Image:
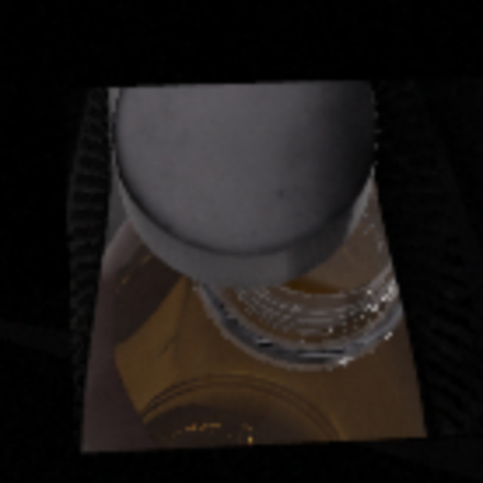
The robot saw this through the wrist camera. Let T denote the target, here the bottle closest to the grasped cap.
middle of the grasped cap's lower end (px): (245, 163)
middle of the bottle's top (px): (316, 206)
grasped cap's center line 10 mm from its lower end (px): (245, 129)
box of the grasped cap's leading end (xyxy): [119, 50, 371, 289]
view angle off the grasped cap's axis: 22 degrees
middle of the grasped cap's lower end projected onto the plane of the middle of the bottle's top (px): (242, 181)
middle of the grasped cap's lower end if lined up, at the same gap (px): (321, 188)
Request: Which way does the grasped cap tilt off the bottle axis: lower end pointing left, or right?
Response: right
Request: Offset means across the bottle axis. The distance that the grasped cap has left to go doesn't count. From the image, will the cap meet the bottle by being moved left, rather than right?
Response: No
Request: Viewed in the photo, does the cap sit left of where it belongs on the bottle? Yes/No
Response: Yes
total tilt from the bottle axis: 4 degrees
